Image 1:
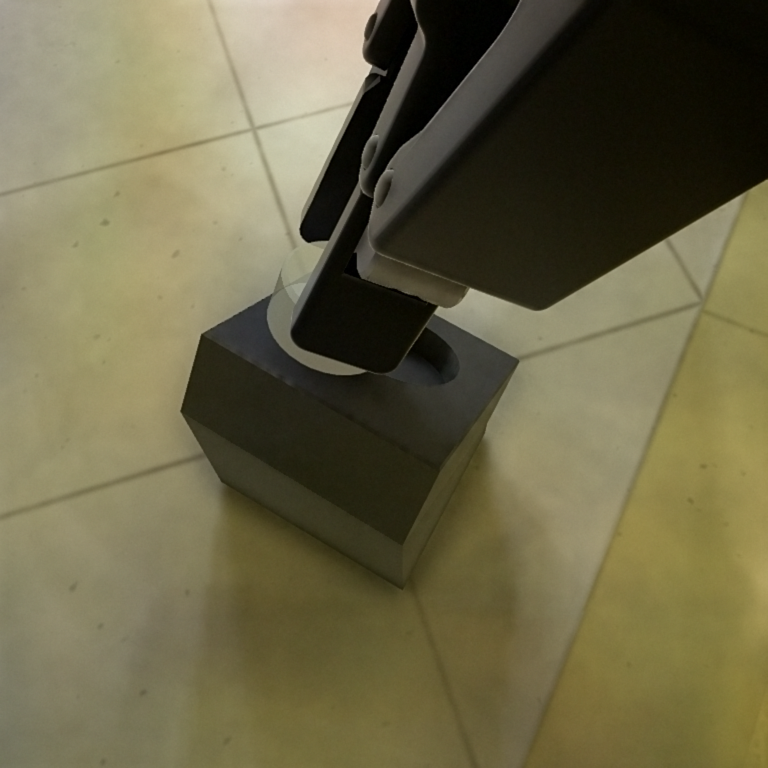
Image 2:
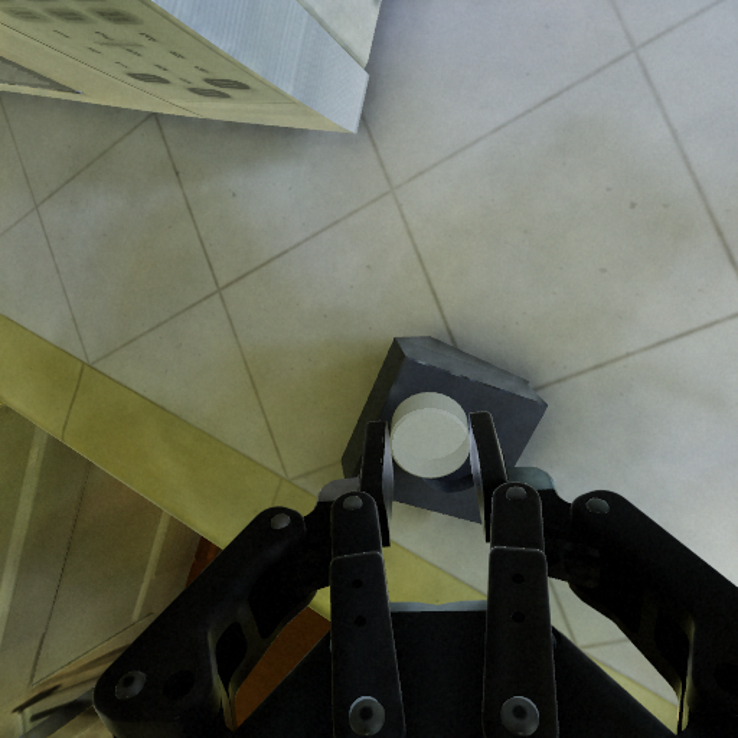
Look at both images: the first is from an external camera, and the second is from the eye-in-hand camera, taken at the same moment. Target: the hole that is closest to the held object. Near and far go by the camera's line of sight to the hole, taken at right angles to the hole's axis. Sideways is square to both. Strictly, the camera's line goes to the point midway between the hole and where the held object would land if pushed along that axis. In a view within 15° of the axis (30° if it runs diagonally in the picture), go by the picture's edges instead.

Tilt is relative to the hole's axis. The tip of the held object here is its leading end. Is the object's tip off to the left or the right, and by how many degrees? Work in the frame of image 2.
The right, 12°

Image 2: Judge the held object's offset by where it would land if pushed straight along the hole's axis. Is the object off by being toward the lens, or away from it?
Toward the lens, 22.0 mm.

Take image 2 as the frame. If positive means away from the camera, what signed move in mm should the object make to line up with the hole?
+22.0 mm

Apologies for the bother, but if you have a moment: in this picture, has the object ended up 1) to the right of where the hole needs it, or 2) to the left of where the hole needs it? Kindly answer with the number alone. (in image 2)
2

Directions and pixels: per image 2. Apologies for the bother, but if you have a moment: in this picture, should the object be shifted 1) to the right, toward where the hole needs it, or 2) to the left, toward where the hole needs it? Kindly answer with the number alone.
1

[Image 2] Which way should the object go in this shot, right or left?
It should go right.
